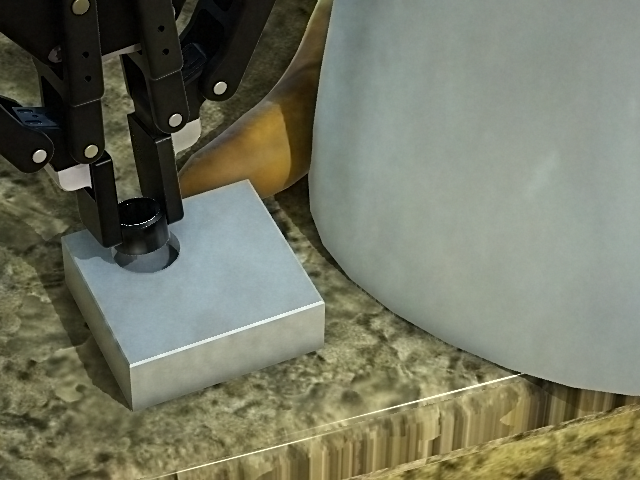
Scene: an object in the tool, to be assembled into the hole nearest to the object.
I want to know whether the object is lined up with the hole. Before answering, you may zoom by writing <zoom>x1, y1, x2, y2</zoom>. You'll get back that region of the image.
<zoom>80, 200, 220, 340</zoom>
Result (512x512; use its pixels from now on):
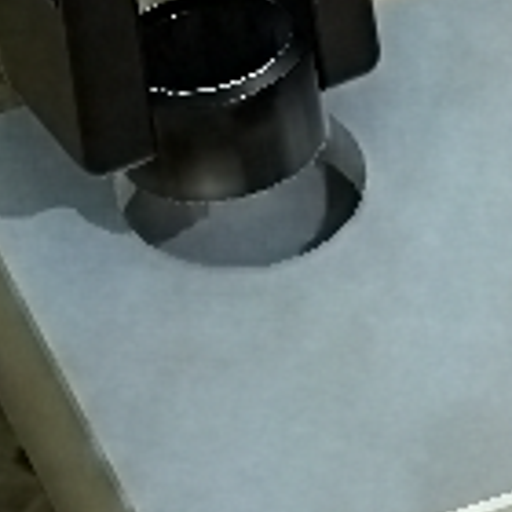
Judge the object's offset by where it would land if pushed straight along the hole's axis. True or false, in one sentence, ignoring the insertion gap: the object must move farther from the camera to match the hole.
True, it must move farther from the camera.
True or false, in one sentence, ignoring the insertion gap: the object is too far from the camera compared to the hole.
False, it is not too far from the camera.
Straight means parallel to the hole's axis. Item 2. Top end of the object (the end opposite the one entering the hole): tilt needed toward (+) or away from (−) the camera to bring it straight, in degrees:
12°
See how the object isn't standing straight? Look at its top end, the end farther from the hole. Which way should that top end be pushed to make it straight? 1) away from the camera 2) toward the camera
2
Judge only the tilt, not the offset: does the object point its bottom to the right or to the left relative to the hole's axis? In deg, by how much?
right, 6 degrees
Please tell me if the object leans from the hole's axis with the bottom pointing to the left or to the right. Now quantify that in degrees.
right, 6 degrees
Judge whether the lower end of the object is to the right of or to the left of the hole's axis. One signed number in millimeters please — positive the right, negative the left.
-1
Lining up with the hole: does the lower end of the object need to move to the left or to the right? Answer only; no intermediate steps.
right
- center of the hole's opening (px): [240, 178]
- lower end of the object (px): [223, 145]
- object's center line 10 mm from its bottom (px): [207, 58]
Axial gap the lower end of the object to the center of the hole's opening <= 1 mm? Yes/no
no
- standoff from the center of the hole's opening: 9 mm
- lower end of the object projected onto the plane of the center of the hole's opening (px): [227, 211]
